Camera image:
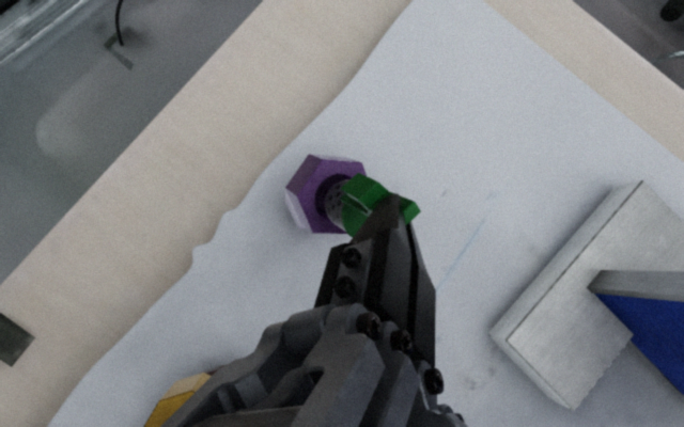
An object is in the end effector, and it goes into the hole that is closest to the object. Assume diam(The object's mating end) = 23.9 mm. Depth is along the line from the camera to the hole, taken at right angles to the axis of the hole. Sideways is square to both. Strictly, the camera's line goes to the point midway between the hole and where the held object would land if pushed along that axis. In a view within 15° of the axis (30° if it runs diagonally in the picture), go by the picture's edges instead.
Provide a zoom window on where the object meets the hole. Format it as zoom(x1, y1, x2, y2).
zoom(230, 120, 430, 320)
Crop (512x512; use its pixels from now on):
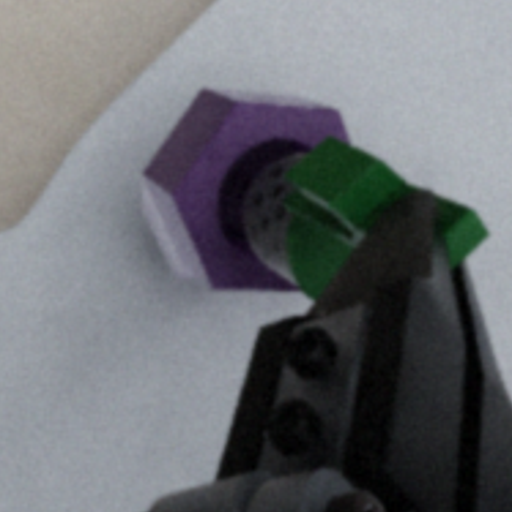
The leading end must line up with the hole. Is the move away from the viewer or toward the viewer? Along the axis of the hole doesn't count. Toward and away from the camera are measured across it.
toward
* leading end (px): (290, 207)
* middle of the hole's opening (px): (277, 201)
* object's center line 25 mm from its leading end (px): (350, 239)
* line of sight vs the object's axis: 28°
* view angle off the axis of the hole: 28°
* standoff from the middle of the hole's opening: 2 mm
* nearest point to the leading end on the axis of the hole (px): (281, 203)
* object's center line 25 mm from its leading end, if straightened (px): (349, 241)
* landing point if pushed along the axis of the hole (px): (286, 204)
